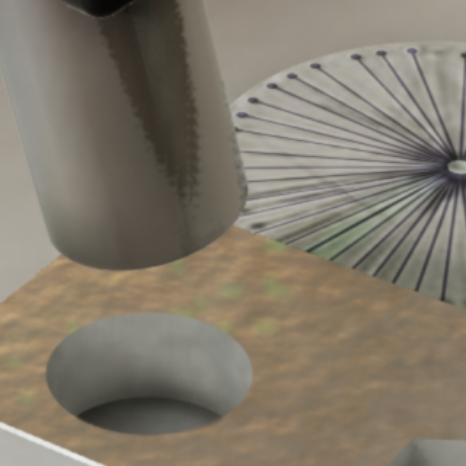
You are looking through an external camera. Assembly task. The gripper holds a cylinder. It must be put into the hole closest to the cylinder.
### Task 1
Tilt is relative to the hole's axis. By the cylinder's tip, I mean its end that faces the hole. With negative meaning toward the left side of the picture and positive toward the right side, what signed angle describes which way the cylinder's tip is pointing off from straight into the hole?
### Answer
+12°
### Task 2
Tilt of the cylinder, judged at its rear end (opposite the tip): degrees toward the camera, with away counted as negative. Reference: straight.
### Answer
2°
